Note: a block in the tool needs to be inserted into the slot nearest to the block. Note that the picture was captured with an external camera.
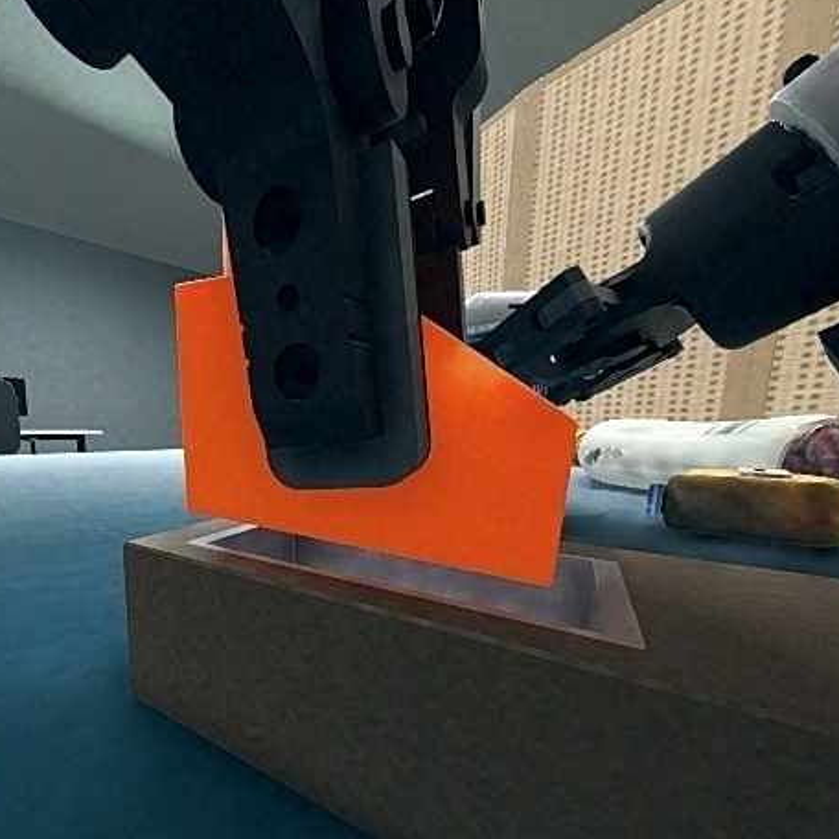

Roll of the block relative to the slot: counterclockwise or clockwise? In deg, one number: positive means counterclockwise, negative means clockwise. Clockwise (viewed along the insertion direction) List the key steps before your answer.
Across its lower end, its midline runs from (233, 496) to (550, 550)
Matched to the slot, that would run from (238, 495) to (550, 553)
So it's rolled about 3° counterclockwise
Answer: 3
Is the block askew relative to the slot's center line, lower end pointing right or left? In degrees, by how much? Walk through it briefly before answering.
Lower end at (361, 518)
10 mm back along its center line: (363, 465)
If it were straight, that would be at (363, 465)
The difference has a component of 0.9 px right
At about 5.5 px/mm, that's 0.9 / 5.5 = 0.2 mm
Its rear end leans asin(0.2 / 10) = 1° that way, so its lower end points left
Answer: 1° left
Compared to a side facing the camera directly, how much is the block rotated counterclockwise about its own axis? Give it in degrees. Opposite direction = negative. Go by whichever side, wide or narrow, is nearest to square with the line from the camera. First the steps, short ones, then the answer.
Across its lower end, its midline runs from (233, 496) to (550, 550)
Square to the camera, that would run from (206, 509) to (536, 528)
So it's rolled about 21° clockwise
Answer: -21
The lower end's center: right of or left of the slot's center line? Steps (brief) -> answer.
Lower end at (361, 518), slot at (387, 551)
Gap along the axis ≈ 5.5 mm
Pushed straight in, it lands at (360, 546)
Its miss has a component of 27.2 px left
Scale that way ≈ 5.45 px/mm
Offset = 27.2 / 5.45 = 5.0 mm
Answer: Left
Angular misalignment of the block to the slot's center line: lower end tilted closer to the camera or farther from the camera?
Farther
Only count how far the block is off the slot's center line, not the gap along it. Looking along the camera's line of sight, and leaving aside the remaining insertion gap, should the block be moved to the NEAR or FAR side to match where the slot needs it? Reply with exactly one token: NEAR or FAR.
NEAR
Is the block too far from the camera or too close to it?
Too far from the camera, by 2.1 mm.
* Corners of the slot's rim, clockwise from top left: (204, 543), (293, 515), (592, 560), (603, 633)
